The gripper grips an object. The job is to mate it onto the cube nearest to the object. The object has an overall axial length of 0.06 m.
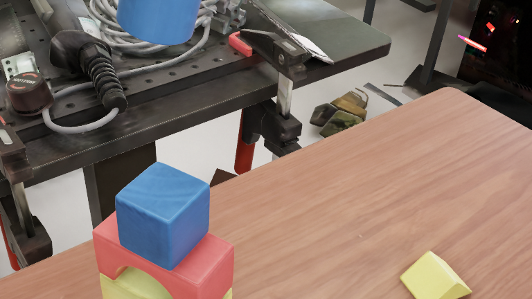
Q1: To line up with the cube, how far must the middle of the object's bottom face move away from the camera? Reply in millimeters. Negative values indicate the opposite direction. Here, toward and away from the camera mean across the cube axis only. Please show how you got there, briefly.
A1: Lower end at (154, 25), cube at (162, 188)
Gap along the axis ≈ 63.0 mm
Pushed straight on, it lands at (161, 152)
Its miss has a component of 36.5 px away from the camera
Scale that way ≈ 1.45 px/mm
Offset = 36.5 / 1.45 = 25.2 mm
Answer: -25.2
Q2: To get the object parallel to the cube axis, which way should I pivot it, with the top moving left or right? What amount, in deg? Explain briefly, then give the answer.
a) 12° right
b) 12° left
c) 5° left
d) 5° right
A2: Lower end at (154, 25)
10 mm back along its center line: (159, 2)
If it were straight, that would be at (153, 1)
The difference has a component of 5.7 px right
At about 2.68 px/mm, that's 5.7 / 2.68 = 2.1 mm
Its top leans asin(2.1 / 10) = 12° that way, so its lower end points left
Answer: b
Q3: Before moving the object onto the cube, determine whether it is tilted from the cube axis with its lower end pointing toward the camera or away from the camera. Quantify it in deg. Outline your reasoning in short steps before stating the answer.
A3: Lower end at (154, 25)
10 mm back along its center line: (159, 2)
If it were straight, that would be at (153, 1)
The difference has a component of 0.6 px toward the camera
At about 1.08 px/mm, that's 0.6 / 1.08 = 0.6 mm
Its top leans asin(0.6 / 10) = 3° that way, so its lower end points away from the camera
Answer: away, 3°
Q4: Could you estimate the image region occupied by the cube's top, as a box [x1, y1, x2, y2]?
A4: [111, 158, 211, 223]
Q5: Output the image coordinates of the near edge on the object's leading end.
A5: (155, 45)
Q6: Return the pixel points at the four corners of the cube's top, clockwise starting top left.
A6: (111, 195), (157, 158), (211, 182), (169, 223)
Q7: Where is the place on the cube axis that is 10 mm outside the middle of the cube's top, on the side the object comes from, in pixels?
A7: (162, 170)
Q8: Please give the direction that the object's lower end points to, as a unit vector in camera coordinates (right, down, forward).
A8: [-0.29, 0.75, 0.60]
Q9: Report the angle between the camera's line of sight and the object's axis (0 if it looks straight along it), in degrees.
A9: 62°
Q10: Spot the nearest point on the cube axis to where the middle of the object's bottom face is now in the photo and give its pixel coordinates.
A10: (156, 56)
